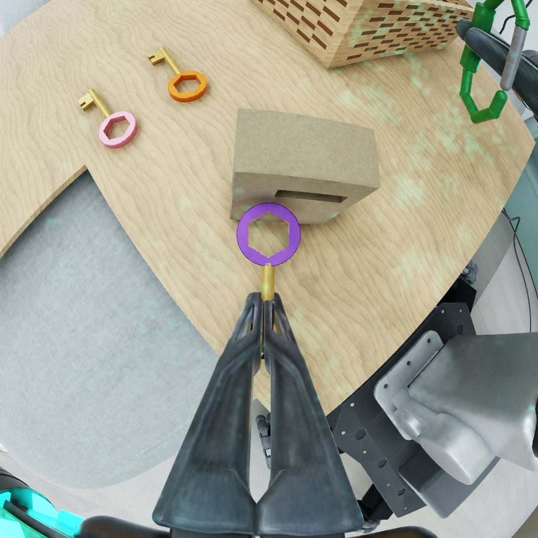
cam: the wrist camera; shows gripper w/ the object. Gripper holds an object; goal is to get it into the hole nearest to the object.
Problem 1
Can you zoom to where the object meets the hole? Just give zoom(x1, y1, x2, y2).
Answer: zoom(140, 80, 390, 330)
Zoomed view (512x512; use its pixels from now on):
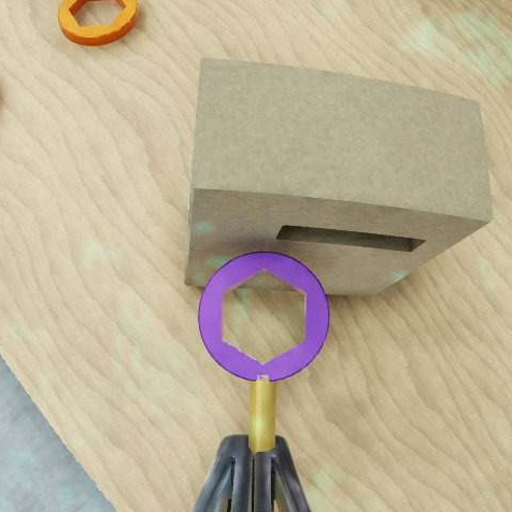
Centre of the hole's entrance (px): [351, 238]
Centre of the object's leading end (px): [265, 253]
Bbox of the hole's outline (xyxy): [275, 224, 427, 252]
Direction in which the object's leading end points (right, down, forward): [0.02, -1.00, -0.05]
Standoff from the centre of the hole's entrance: 1.9 mm
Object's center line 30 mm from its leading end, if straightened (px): [261, 430]
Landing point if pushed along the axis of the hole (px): [265, 242]

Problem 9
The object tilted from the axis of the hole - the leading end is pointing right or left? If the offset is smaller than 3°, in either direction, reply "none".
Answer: none

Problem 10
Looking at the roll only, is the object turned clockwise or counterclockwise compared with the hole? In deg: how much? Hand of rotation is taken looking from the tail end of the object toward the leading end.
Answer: Counterclockwise, 9.9°

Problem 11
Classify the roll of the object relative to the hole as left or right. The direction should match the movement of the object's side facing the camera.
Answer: Left

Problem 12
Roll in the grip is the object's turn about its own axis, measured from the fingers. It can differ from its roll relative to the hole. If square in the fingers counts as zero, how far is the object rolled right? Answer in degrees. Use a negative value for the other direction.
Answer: -0.9

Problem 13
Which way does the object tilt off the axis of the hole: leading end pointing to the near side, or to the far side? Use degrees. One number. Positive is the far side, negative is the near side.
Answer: -6.5

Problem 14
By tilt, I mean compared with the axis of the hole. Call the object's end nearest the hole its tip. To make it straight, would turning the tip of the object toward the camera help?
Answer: No

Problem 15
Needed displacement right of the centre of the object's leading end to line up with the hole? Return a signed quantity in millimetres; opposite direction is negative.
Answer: 14.5

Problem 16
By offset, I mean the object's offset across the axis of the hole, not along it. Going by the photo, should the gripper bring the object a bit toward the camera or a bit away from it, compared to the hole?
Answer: A bit toward the camera, 2.6 mm.

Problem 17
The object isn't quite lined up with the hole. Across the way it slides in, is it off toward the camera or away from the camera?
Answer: away
